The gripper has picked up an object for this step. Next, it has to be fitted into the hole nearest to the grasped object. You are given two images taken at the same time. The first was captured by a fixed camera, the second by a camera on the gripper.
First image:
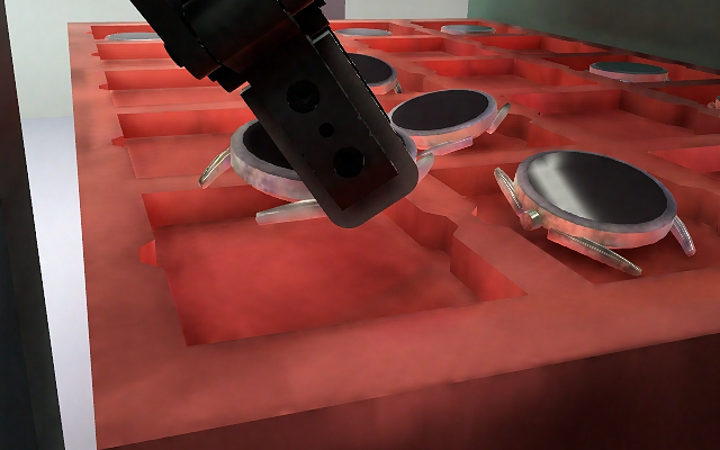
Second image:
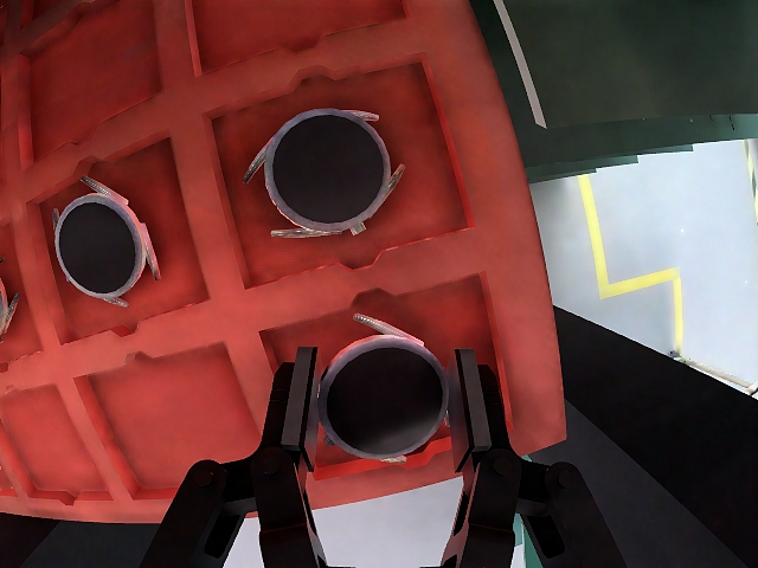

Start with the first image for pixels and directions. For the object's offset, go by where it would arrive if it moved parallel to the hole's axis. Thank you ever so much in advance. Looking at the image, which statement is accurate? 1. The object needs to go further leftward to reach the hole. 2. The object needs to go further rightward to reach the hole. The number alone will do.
1
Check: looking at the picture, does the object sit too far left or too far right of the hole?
Too far right
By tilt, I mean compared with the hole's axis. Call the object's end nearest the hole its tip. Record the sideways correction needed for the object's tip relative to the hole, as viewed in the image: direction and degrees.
Right, 2°
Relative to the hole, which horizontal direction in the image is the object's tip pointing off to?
Left
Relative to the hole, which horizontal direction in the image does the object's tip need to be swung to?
Right
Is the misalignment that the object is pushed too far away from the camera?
Yes
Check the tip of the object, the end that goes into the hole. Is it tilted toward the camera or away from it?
Away from it
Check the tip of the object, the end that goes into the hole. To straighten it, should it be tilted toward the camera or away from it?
Toward the camera
